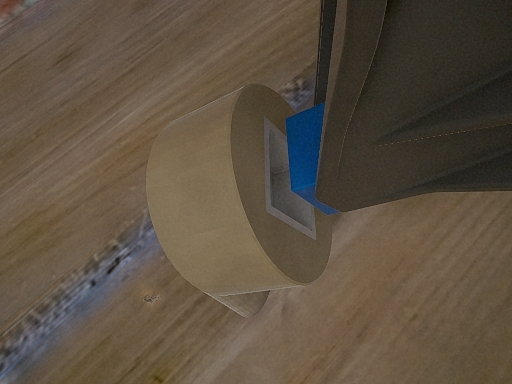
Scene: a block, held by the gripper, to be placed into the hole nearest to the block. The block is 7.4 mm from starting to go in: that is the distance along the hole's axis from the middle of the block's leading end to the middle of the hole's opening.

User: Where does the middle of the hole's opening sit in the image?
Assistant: [291, 180]
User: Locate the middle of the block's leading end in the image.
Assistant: [306, 168]
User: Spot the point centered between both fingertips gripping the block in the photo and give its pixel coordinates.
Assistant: [326, 168]
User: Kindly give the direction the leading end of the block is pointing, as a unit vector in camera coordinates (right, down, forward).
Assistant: [-0.83, 0.26, 0.50]
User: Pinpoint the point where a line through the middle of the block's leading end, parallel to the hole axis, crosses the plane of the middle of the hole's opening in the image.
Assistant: [286, 175]
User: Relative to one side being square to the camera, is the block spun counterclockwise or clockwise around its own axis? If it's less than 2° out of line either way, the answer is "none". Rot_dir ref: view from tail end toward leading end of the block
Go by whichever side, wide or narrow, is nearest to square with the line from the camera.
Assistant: clockwise
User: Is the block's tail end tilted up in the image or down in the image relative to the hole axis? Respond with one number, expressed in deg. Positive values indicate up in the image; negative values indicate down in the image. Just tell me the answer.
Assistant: 1
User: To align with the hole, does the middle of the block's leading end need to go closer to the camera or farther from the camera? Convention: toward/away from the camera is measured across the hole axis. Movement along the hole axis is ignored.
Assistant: farther
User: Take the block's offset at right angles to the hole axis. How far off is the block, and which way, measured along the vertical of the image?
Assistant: 2 mm toward the top
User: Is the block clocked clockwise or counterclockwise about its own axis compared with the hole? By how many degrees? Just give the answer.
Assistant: counterclockwise, 2°
